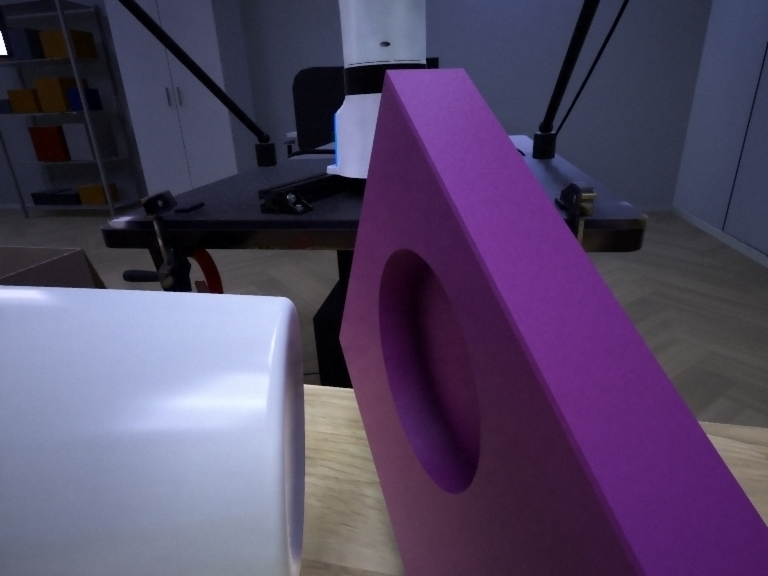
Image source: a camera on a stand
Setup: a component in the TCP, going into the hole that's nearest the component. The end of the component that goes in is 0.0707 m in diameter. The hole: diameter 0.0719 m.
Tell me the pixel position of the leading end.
(299, 435)
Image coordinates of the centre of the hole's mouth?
(417, 367)
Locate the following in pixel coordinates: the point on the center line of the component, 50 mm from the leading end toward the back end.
(85, 447)
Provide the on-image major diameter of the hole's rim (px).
251 px
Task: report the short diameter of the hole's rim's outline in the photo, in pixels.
84 px
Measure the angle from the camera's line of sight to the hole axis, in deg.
71°
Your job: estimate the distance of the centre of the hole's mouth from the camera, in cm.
13.9 cm
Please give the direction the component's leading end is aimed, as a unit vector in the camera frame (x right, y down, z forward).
[0.99, -0.03, 0.10]
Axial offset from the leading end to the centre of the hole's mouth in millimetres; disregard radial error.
38.4 mm
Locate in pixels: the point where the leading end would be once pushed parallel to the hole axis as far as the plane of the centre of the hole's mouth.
(439, 399)
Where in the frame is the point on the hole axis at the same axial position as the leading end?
(289, 397)
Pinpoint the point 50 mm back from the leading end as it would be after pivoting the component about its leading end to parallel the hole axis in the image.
(68, 494)
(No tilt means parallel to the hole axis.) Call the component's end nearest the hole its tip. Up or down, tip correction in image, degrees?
Up 10°
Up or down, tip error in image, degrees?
Down 10°
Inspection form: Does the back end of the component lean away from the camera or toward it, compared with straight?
The back end leans 9° away from the camera.
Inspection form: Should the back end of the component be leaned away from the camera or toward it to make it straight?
The back end should be leaned 9° toward the camera.
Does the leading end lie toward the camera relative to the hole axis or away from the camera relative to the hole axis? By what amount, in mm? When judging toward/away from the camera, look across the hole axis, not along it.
Toward, 10.8 mm
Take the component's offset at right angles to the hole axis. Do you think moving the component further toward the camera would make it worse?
Yes
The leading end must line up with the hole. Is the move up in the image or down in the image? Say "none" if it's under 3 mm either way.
Up
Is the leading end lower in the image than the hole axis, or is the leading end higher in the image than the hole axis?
Lower
